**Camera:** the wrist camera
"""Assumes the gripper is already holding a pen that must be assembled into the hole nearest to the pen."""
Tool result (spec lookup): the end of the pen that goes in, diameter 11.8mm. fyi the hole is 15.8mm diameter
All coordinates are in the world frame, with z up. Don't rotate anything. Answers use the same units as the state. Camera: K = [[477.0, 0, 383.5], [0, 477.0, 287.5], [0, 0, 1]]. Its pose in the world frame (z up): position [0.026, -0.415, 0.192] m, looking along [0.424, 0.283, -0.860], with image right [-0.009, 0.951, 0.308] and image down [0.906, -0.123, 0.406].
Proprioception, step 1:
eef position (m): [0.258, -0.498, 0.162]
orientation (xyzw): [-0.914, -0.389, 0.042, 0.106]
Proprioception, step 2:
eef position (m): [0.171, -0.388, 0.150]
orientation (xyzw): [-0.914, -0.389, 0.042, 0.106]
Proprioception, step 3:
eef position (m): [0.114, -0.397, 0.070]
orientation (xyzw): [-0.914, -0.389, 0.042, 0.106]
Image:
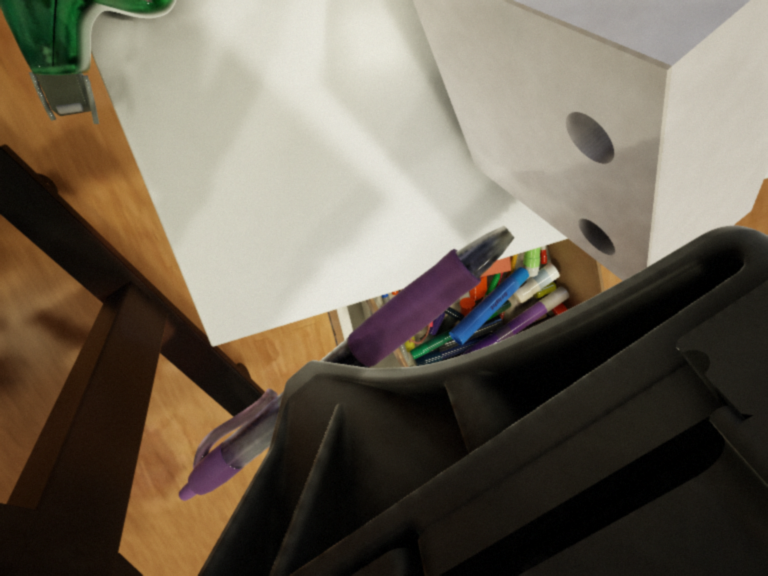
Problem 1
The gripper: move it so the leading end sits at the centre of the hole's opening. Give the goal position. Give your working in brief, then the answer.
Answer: Now at [0.114, -0.397, 0.070]
Move by [-0.022, 0.020, 0.000]
x: 0.114 - 0.022 = 0.092
y: -0.397 + 0.020 = -0.377
z: 0.070 + 0.000 = 0.070
Answer: [0.092, -0.377, 0.070]
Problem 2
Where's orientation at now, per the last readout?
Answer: [-0.914, -0.389, 0.042, 0.106]
